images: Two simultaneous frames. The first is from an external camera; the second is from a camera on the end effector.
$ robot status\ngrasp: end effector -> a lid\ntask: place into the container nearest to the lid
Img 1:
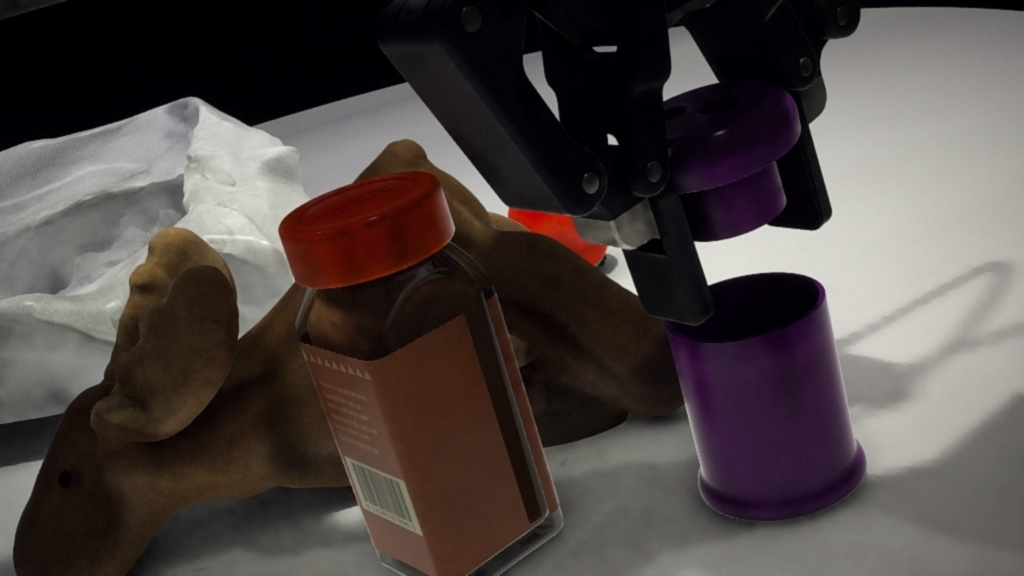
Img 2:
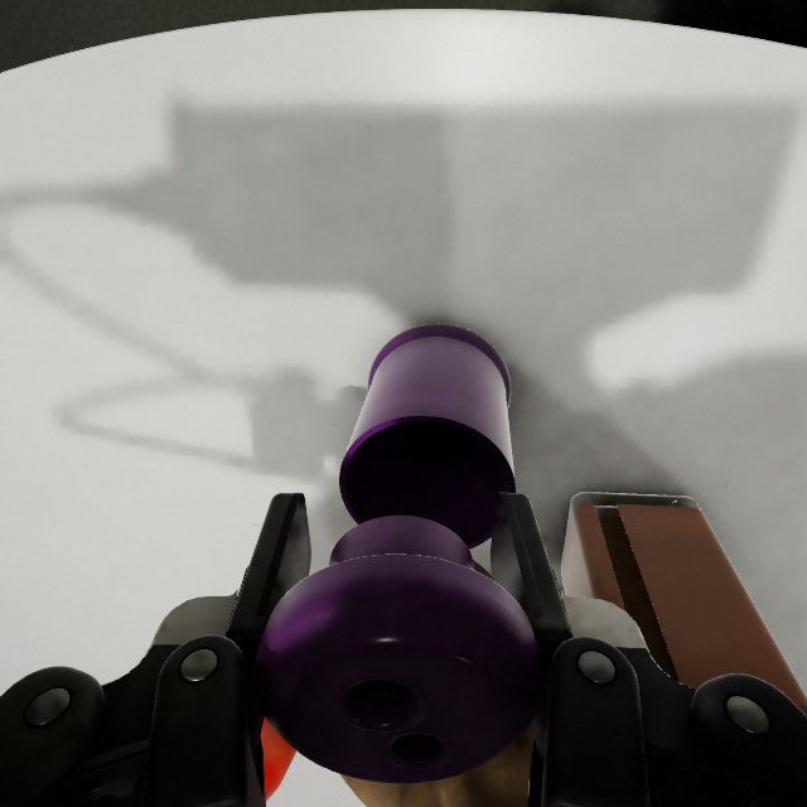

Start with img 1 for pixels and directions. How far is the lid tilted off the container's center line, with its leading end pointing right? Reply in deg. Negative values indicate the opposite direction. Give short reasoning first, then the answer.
Leading end at (730,214)
30 mm back along its center line: (698,108)
If it were straight, that would be at (706,104)
The difference has a component of 8.3 px left
At about 4.06 px/mm, that's 8.3 / 4.06 = 2.0 mm
Its back end leans asin(2.0 / 30) = 4° that way, so its leading end points right
Answer: 4
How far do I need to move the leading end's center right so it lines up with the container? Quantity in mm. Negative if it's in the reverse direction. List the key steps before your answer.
Leading end at (730,214), container at (743,305)
Gap along the axis ≈ 25.0 mm
Pushed straight in, it lands at (750,301)
Its miss has a component of 7.2 px right
Scale that way ≈ 3.83 px/mm
Offset = 7.2 / 3.83 = 1.9 mm
Answer: -1.9
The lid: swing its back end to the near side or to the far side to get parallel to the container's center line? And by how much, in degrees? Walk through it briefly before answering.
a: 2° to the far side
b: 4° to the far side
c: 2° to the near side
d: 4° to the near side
Leading end at (730,214)
30 mm back along its center line: (698,108)
If it were straight, that would be at (706,104)
The difference has a component of 2.1 px to the near side
At about 0.96 px/mm, that's 2.1 / 0.96 = 2.2 mm
Its back end leans asin(2.2 / 30) = 4° that way, so its leading end points to the far side
Answer: b
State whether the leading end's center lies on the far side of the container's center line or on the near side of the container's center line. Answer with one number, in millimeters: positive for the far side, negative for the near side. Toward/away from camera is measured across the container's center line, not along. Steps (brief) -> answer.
Img 1: leading end at (730,214), container at (743,305)
Img 2: leading end at (401,570), container at (425,491)
Let g be the gap along the axis, d the offset away from img 1's camera, and s the offset to the right in img 1
s ≈ 1.9 mm
In img 1 it looks 23.8 mm out along the axis: 0.92 g + 0.39 d = 23.8
In img 2 it looks -2.8 mm across the axis (right is positive): -0.62 d - 0.78 s = -2.8
Solving: g = 25.0 mm, d = 2.1 mm
Answer: 2.1
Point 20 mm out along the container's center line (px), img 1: (728,236)
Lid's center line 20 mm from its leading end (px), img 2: (398,662)
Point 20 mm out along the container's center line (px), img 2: (417,552)
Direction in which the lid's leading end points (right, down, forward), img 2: [0.02, -0.49, 0.87]
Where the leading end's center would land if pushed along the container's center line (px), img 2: (413,491)
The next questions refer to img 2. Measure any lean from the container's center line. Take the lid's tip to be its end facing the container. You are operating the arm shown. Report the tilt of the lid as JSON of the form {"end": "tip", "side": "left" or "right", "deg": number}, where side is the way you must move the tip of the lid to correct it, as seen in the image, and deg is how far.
{"end": "tip", "side": "right", "deg": 6}
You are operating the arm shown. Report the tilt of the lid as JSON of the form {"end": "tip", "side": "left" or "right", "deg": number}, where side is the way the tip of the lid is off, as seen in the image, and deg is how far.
{"end": "tip", "side": "left", "deg": 6}
